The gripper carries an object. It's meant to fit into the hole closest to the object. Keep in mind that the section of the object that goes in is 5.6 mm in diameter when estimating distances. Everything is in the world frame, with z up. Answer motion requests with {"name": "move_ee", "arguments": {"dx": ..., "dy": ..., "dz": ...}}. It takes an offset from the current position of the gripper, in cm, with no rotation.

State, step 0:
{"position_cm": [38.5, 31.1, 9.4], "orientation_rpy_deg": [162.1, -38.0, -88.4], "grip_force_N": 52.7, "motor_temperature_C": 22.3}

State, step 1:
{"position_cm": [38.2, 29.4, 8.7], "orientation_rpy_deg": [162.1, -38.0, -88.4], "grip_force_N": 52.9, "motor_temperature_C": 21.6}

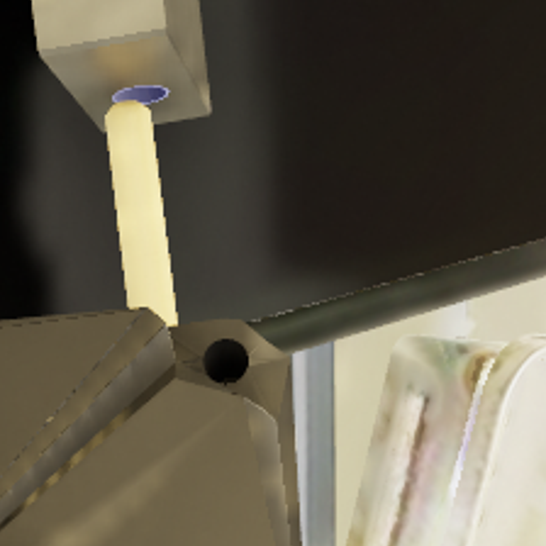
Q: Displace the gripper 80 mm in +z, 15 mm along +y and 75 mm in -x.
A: {"name": "move_ee", "arguments": {"dx": -7.5, "dy": 1.5, "dz": 8.0}}
